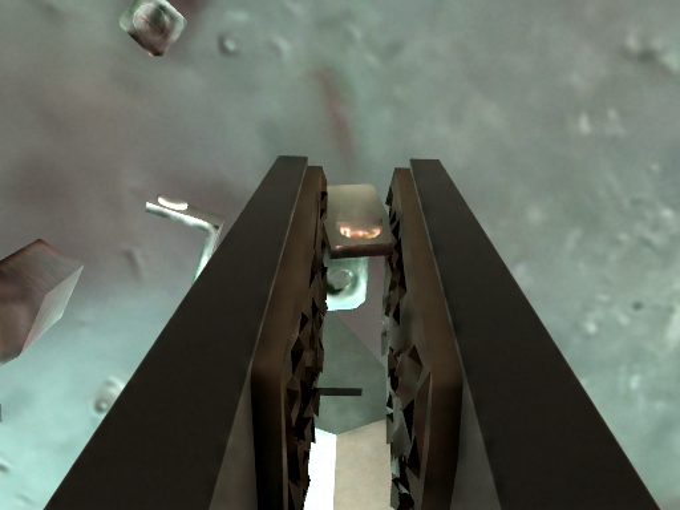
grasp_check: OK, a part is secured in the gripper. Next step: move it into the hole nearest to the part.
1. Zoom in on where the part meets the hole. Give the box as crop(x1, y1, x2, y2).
crop(150, 100, 460, 410)
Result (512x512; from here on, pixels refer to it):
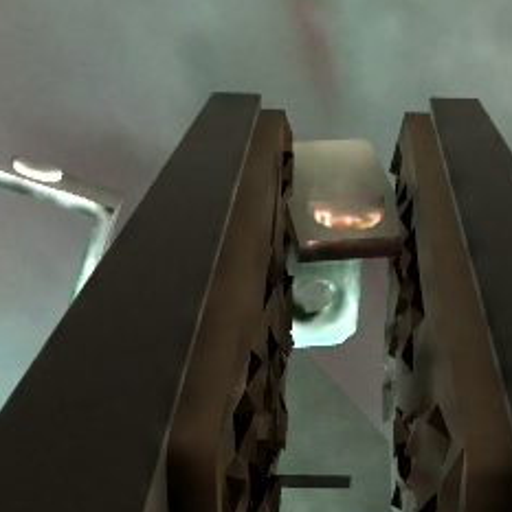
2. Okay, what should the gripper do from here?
Swing the part's back end 20 degrees to the far side, pivoting on its leading end. Turn it 9 degrees clockwise, as seen from its back end. Shift the part 3 mm to the near side. Then push it straight in.
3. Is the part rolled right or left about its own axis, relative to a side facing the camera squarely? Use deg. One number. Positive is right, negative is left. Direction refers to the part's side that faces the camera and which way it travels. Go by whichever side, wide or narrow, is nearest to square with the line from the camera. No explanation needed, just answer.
13
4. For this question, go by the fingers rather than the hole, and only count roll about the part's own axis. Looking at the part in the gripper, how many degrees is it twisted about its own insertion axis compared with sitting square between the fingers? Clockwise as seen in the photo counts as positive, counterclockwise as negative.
-13°
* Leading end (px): [308, 339]
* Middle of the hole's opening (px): [303, 481]
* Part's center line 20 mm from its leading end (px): [320, 166]
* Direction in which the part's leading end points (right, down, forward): [-0.06, 0.80, 0.59]
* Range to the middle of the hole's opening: 9.8 cm
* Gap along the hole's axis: 14 mm
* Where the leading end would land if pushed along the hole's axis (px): [302, 464]
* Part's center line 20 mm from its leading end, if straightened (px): [317, 140]
